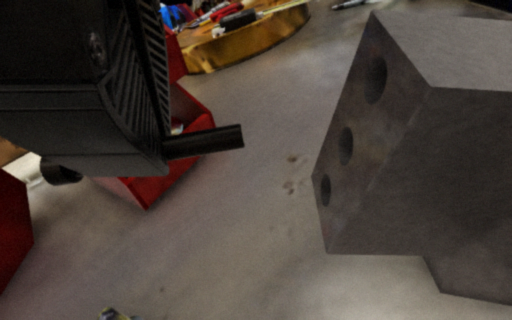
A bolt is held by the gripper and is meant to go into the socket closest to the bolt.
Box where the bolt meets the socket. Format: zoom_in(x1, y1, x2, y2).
zoom_in(130, 0, 410, 280)
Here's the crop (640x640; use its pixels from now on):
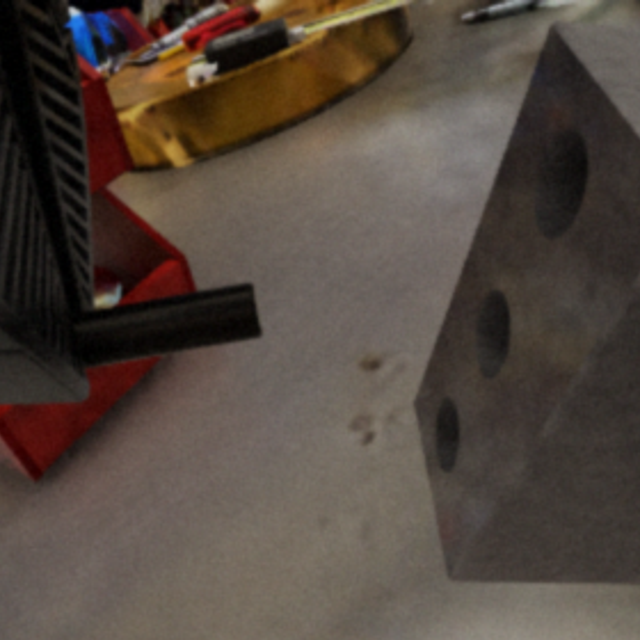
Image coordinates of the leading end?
(258, 309)
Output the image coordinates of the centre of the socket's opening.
(491, 334)
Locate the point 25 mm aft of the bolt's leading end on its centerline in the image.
(96, 338)
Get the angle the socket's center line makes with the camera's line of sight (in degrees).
68 deg
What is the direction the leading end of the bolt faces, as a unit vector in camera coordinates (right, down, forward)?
[0.98, -0.17, -0.07]
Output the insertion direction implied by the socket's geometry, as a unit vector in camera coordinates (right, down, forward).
[1.00, 0.04, 0.08]
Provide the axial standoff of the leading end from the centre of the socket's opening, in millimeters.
34 mm
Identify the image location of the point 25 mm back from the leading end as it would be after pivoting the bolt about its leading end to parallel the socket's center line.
(86, 301)
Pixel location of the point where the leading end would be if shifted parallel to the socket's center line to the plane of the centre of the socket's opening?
(483, 320)
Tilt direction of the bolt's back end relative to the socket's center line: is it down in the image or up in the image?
down
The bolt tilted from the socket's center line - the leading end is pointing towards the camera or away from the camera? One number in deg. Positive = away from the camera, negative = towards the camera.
-7
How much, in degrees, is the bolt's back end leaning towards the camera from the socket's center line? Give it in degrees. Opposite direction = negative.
-7
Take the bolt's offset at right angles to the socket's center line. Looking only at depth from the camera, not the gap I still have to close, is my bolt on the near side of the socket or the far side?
It's on the far side.
